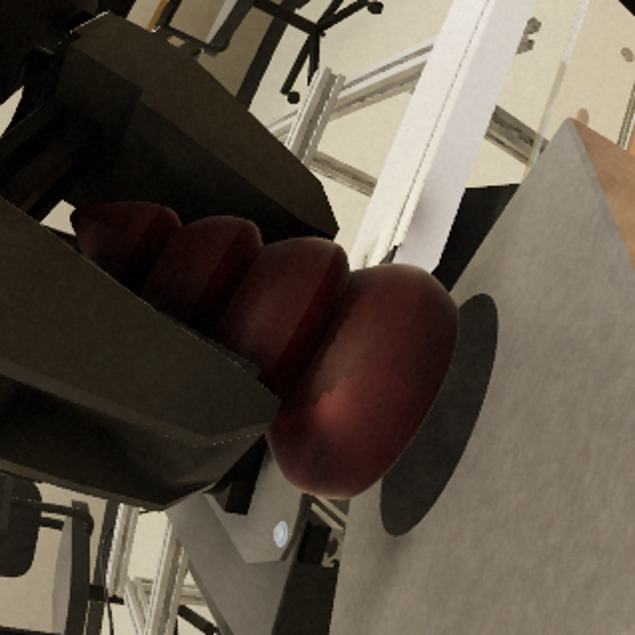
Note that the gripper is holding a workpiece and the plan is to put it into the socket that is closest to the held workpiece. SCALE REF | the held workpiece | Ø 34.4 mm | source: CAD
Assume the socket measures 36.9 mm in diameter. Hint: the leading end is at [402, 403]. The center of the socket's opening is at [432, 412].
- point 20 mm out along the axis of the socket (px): [301, 360]
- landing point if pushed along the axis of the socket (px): [431, 414]
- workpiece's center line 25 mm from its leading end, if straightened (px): [234, 336]
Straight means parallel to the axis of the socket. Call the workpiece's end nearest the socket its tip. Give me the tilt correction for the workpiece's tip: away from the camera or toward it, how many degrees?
Toward the camera, 5°
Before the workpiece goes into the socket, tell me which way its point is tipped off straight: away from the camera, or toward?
Away
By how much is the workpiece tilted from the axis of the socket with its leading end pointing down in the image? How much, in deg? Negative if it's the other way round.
8
